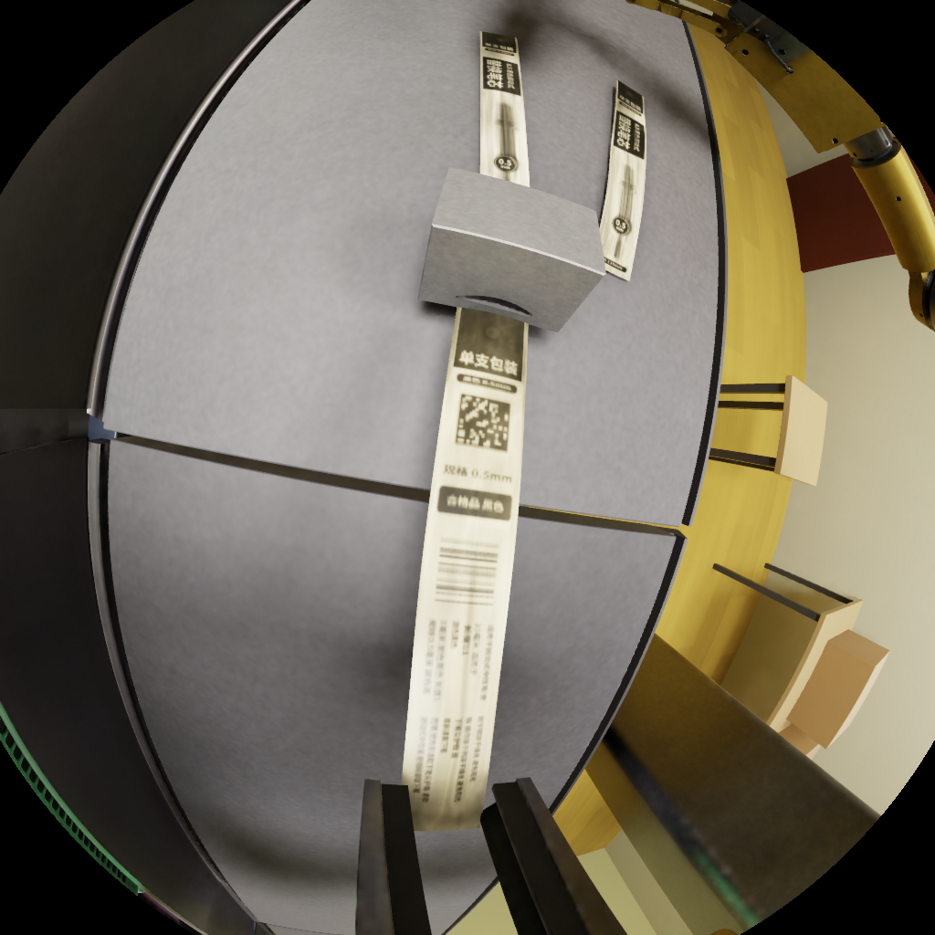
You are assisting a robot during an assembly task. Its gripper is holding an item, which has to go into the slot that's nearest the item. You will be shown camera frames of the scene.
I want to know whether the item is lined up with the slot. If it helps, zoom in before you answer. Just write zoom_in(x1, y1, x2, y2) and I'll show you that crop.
zoom_in(300, 230, 740, 670)
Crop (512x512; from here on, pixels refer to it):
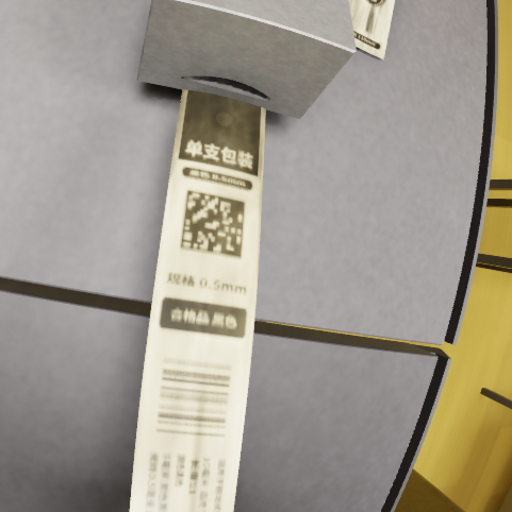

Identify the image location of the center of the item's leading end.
(225, 97)

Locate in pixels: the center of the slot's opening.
(227, 84)

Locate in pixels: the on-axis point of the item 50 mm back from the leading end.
(211, 251)

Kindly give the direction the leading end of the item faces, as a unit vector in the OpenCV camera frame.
[0.10, -0.96, 0.27]

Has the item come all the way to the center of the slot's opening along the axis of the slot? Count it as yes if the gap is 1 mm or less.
no

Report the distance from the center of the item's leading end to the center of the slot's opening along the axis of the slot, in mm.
10.7 mm

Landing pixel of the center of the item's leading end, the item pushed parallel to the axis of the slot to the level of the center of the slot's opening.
(228, 72)

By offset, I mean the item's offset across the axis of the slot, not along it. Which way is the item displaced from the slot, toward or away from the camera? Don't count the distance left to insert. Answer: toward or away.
toward

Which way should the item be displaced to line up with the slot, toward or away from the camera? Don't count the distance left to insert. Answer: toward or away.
away

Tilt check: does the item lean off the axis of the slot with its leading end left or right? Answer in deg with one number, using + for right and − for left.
-1

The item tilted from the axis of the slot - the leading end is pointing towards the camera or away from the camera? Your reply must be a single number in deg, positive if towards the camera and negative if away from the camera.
-1
